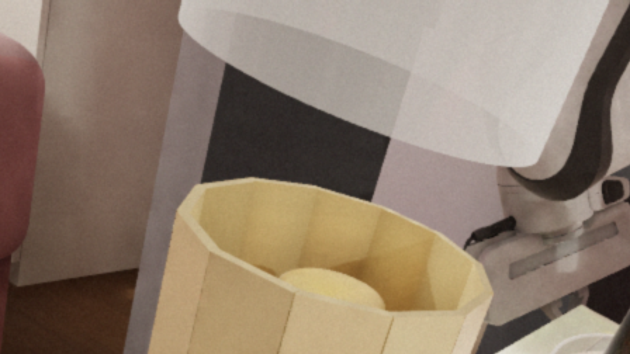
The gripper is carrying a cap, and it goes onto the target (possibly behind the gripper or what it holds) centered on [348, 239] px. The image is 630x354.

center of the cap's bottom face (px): (374, 87)
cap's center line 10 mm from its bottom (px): (399, 14)
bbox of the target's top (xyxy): [178, 177, 493, 317]
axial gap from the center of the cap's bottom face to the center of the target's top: 20 mm
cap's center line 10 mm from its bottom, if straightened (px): (396, 13)
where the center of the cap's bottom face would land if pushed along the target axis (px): (335, 222)

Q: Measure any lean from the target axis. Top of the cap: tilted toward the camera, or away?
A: Toward

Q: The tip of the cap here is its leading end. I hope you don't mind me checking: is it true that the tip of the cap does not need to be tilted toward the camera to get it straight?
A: No

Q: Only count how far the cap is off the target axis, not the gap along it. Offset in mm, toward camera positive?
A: -6 mm

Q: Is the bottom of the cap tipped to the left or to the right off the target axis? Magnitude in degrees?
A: 3° left
